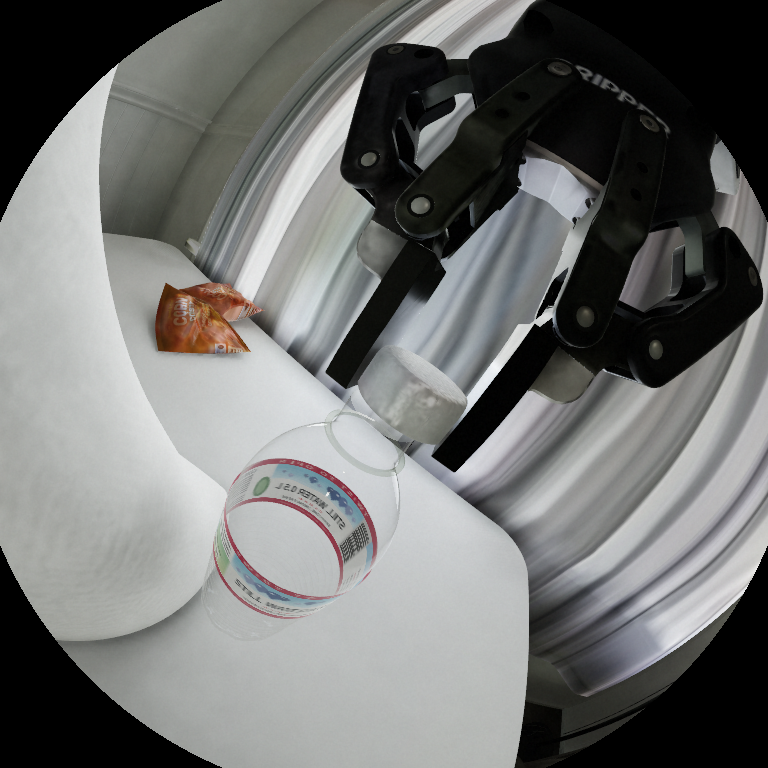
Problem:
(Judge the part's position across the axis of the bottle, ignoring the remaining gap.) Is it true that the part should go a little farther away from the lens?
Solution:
Yes
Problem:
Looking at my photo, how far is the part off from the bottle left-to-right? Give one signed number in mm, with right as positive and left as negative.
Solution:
+3.0 mm
